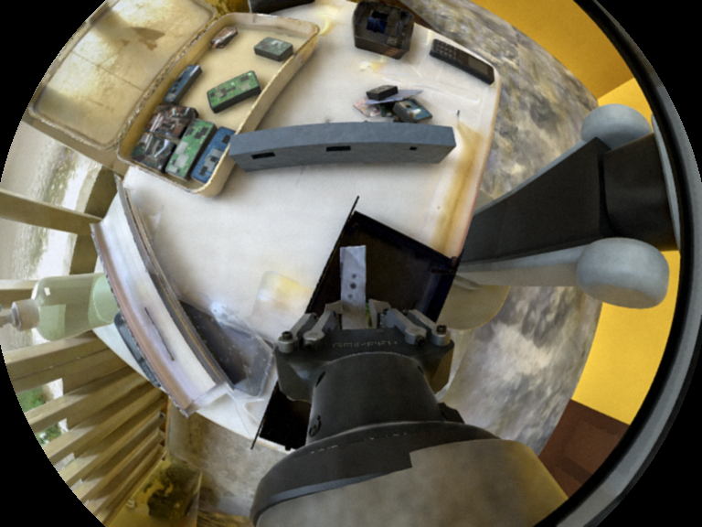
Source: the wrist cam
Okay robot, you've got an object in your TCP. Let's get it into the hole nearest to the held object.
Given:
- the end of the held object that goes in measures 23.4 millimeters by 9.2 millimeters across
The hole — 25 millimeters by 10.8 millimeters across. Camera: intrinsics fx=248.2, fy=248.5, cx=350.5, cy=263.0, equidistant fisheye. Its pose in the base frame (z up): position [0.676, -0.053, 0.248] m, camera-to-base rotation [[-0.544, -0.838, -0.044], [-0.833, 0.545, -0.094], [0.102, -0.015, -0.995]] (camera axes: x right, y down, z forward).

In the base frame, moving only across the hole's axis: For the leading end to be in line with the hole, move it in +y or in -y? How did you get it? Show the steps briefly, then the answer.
Move right ≈ -8.5 mm, along [-0.50, -0.86, 0.10]
Move away from the camera ≈ 6.1 mm, along [-0.05, -0.08, -1.00]
y: -8.5 × -0.86 + 6.1 × -0.08 = 6.8 mm
Final answer: +y

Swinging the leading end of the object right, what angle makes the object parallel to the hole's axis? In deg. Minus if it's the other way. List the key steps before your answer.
Leading end at (352, 246)
50 mm back along its center line: (355, 300)
If it were straight, that would be at (356, 301)
The difference has a component of 0.8 px left
At about 1.09 px/mm, that's 0.8 / 1.09 = 0.7 mm
Its rear end leans asin(0.7 / 50) = 1° that way, so its leading end points right
Final answer: -1

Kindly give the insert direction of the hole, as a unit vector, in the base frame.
[0.87, -0.50, 0.00]

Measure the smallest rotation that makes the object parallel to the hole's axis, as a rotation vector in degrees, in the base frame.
[3, 5, 0]

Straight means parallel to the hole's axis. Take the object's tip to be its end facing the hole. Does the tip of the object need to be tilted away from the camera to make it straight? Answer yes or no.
yes

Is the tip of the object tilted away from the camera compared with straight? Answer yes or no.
no

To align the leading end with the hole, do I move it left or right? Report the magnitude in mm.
left, 8.5 mm

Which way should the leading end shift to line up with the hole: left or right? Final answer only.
left

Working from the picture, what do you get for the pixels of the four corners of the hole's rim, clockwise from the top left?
(325, 146), (351, 145), (350, 150), (326, 151)

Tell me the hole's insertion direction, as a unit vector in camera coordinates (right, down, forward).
[-0.06, -1.00, 0.01]

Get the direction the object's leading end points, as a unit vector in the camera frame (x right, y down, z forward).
[-0.04, -0.99, -0.09]

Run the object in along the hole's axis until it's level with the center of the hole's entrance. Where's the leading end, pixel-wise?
(346, 145)
